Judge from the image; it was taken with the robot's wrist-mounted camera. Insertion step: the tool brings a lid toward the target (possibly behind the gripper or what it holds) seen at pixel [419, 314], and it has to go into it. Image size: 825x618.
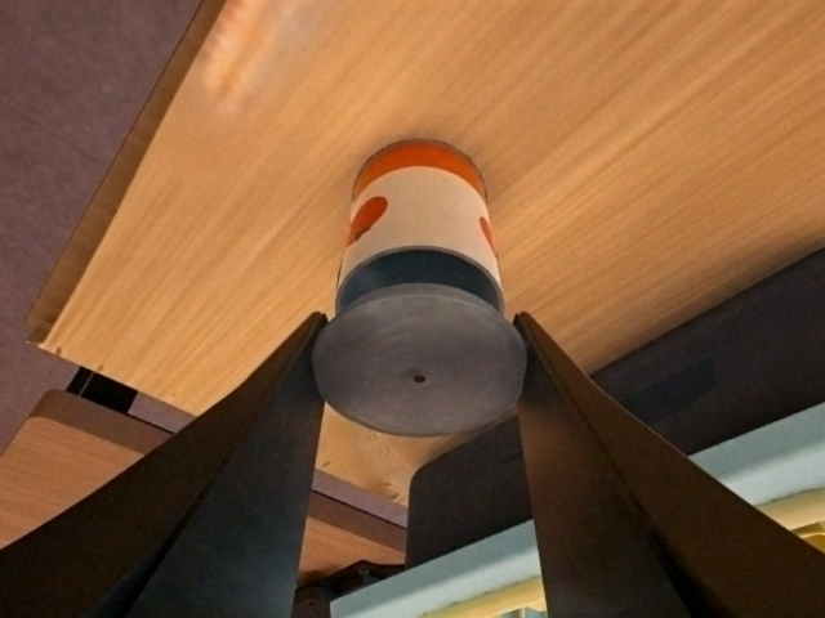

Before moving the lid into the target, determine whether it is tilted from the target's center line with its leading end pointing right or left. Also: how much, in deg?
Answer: 0 deg
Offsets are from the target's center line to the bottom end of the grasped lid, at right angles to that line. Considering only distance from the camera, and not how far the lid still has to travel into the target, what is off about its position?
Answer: It is too close to the camera
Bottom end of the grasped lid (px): (419, 353)
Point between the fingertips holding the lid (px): (414, 321)
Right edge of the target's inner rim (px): (500, 314)
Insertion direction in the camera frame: [0.01, -0.68, 0.73]
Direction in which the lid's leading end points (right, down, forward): [0.02, -0.68, 0.73]
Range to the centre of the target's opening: 13.2 cm
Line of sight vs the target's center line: 43 deg
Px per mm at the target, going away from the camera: 2.8
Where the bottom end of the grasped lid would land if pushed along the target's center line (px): (419, 292)
